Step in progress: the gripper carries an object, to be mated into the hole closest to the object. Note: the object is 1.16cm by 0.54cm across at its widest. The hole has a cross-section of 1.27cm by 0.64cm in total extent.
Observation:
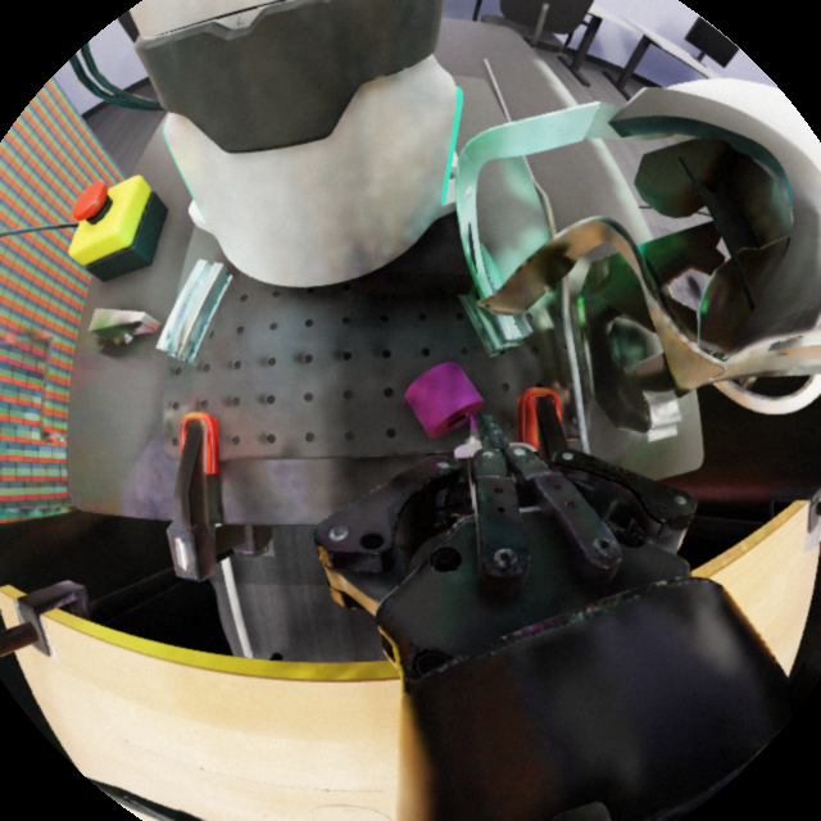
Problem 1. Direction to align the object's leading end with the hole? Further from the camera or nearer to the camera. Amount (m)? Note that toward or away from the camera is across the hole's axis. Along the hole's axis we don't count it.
Unclear from this view: somewhere between 0.0040 m nearer and 0.0090 m further. I'd look again from closer, or from another side.

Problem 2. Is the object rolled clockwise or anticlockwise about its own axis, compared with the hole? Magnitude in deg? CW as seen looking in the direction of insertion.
Can't tell exactly from this view: probably between 9 deg clockwise and 19 deg anticlockwise. I'd look again from closer, or from another side.

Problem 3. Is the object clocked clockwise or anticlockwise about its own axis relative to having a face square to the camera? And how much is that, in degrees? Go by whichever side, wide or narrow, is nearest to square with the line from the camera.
Hard to tell from this view: probably between 21 deg clockwise and 7 deg anticlockwise. A closer look or another angle would help.
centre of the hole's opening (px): x=457, y=420
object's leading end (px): x=468, y=437
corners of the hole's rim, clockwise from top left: x=448, y=424, x=468, y=412, x=466, y=416, x=447, y=427
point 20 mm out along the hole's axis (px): x=477, y=450
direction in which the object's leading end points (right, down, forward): [-0.49, -0.81, 0.32]
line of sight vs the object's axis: 80 deg
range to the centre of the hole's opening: 18.5 cm
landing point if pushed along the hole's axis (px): x=456, y=419
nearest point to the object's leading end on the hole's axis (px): x=469, y=438
